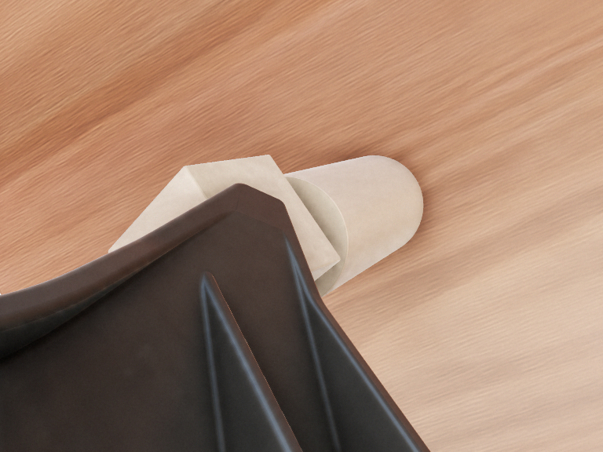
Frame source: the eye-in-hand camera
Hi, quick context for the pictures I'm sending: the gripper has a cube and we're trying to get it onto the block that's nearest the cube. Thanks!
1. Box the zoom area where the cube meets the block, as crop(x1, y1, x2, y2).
crop(160, 90, 460, 390)
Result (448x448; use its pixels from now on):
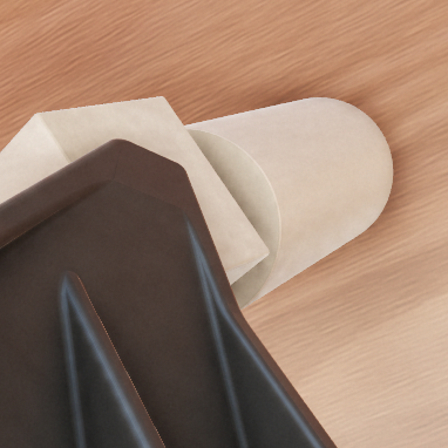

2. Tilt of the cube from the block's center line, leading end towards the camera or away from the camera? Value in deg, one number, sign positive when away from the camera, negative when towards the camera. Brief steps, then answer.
If it were straight, the cube would be seen about 22° from end-on
It's seen about 37° from end-on
Its tail end leans 37 - 22 = 15° away from the camera, so its leading end points towards the camera
=> -15

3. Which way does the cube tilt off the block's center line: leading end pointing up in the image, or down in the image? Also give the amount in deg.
0°

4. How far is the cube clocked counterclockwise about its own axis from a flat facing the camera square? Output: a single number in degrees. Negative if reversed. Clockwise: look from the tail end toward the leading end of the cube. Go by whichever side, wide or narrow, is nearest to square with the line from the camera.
19

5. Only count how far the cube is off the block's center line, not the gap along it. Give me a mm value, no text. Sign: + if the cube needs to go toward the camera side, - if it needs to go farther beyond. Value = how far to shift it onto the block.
2.7

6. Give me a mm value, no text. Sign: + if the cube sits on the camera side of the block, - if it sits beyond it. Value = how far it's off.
-2.7

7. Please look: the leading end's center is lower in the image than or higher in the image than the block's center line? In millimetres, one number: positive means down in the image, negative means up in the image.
-1.3
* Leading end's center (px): [154, 228]
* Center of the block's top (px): [183, 227]
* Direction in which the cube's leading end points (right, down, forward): [0.53, -0.17, 0.83]
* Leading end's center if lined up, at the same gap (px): [173, 231]
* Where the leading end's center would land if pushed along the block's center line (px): [166, 224]
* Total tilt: 16°
